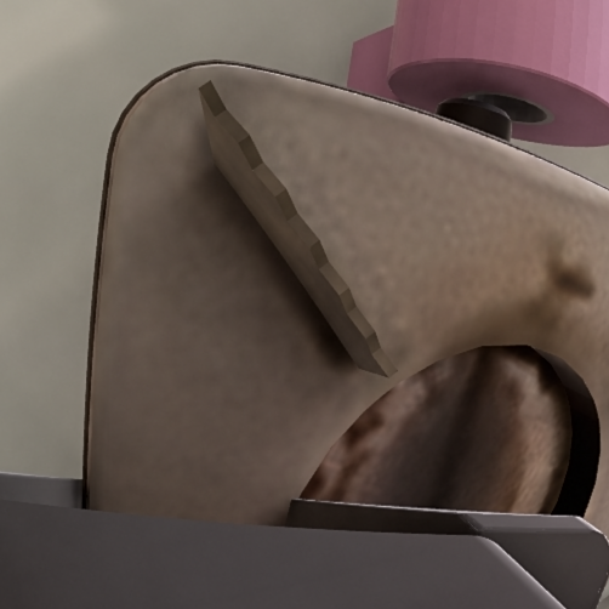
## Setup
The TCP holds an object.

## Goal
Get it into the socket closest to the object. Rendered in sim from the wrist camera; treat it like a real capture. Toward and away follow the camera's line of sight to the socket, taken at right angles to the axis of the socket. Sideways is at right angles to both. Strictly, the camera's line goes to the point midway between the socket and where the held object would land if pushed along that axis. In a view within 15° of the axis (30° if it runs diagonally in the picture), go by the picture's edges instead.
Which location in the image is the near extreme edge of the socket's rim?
(509, 96)

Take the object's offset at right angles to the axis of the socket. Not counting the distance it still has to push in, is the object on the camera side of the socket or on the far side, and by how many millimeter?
On the camera side, 8.7 mm.

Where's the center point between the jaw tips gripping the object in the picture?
(180, 518)

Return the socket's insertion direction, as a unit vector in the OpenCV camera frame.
[0.15, -0.93, -0.33]

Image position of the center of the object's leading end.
(475, 107)

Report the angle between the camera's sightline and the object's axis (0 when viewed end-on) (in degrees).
77

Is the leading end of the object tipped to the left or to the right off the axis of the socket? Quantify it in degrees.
1° right

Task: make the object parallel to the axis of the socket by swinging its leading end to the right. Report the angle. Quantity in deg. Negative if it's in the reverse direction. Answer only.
-1

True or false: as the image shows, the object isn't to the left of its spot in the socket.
False

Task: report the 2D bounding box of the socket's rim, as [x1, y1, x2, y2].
[467, 94, 546, 122]

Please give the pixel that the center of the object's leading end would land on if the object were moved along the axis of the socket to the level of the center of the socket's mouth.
(477, 93)

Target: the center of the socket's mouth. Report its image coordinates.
(506, 108)

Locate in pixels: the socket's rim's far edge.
(504, 119)

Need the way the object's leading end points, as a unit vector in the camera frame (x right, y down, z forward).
[0.15, -0.91, -0.39]

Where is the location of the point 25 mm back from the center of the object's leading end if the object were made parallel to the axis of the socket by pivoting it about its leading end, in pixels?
(461, 198)

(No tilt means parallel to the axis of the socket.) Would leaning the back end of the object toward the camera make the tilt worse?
No

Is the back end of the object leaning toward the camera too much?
No
